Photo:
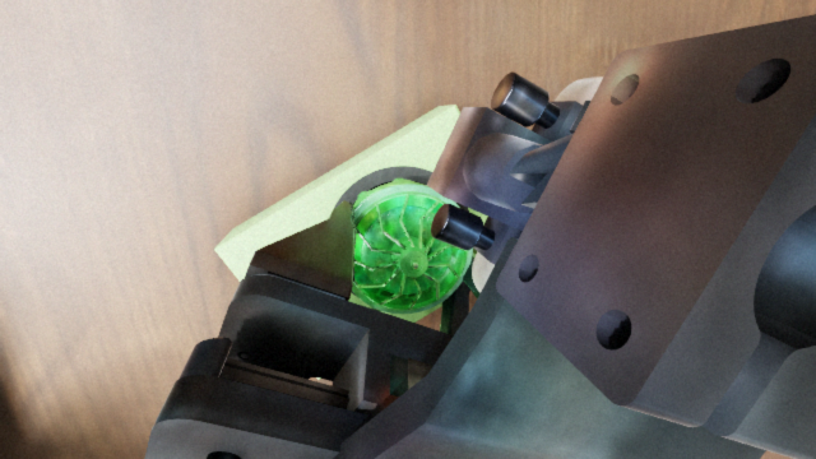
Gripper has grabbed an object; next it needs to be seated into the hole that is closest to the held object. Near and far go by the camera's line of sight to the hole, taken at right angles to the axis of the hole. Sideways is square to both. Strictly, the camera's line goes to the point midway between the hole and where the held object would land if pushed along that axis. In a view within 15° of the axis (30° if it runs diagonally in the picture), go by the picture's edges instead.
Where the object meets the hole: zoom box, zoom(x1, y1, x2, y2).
zoom(280, 130, 510, 360)
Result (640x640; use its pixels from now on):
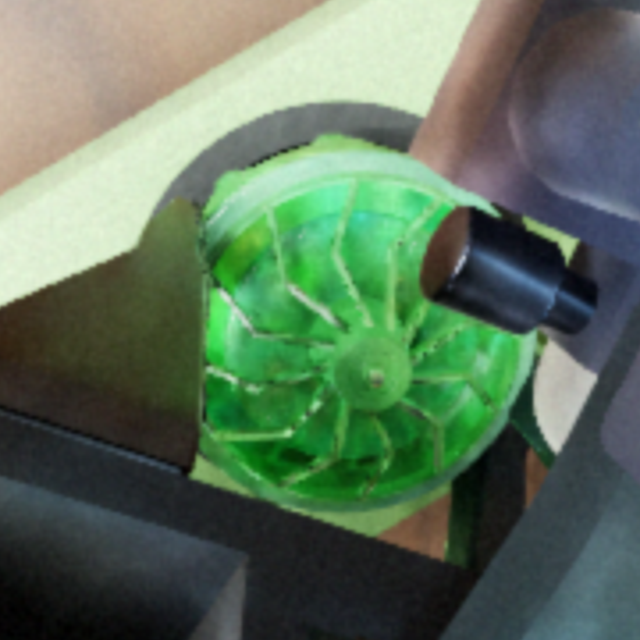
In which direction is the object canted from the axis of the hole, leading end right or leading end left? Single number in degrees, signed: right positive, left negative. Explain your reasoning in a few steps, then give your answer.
Leading end at [331, 296]
30 mm back along its center line: [367, 362]
If it were straight, that would be at [363, 363]
The difference has a component of 4.6 px right
At about 7.91 px/mm, that's 4.6 / 7.91 = 0.6 mm
Its tail end leans asin(0.6 / 30) = 1° that way, so its leading end points left
Answer: -1
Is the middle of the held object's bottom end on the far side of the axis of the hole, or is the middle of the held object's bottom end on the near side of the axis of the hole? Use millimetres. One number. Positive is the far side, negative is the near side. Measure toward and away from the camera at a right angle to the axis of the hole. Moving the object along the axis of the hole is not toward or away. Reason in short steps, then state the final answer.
Leading end at [331, 296], hole at [337, 308]
Gap along the axis ≈ 2.1 mm
Pushed straight in, it lands at [329, 292]
Its miss has a component of 18.3 px to the near side
Scale that way ≈ 6.15 px/mm
Offset = 18.3 / 6.15 = 3.0 mm
Answer: -3.0
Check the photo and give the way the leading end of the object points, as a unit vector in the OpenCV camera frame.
[-0.17, -0.27, 0.95]
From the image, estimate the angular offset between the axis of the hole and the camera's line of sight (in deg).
19°
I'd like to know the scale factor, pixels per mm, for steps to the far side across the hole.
6.1
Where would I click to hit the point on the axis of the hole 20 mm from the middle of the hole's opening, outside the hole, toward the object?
[358, 351]
